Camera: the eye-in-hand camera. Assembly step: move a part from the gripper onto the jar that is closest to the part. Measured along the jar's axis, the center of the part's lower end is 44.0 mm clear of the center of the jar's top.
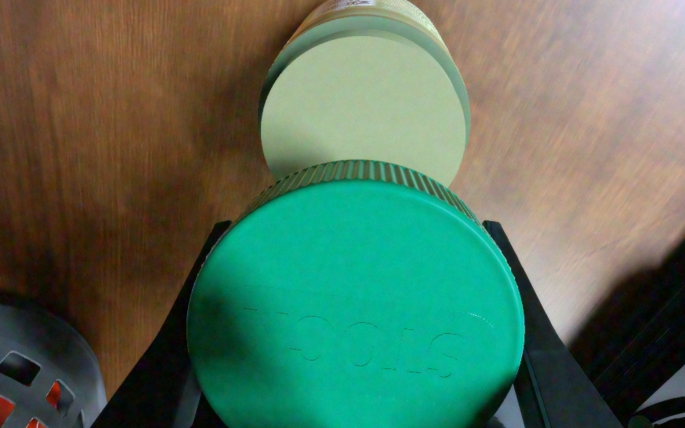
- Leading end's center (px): [358, 301]

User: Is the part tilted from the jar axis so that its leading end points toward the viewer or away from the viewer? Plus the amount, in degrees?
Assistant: 17 degrees away

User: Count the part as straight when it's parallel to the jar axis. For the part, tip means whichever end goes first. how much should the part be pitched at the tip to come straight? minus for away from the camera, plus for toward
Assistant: +17°
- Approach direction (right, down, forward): [0.01, -0.56, 0.83]
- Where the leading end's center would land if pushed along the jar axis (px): [363, 204]

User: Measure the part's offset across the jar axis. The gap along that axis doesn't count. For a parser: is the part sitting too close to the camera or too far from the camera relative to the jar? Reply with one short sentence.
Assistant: It is too far from the camera.

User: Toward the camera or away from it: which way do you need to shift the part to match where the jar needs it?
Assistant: Toward
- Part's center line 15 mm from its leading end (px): [356, 334]
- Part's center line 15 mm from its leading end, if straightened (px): [355, 351]
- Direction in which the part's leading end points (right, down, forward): [-0.01, -0.30, 0.95]
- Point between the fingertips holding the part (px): [359, 236]
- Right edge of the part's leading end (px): [498, 308]
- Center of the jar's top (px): [363, 144]
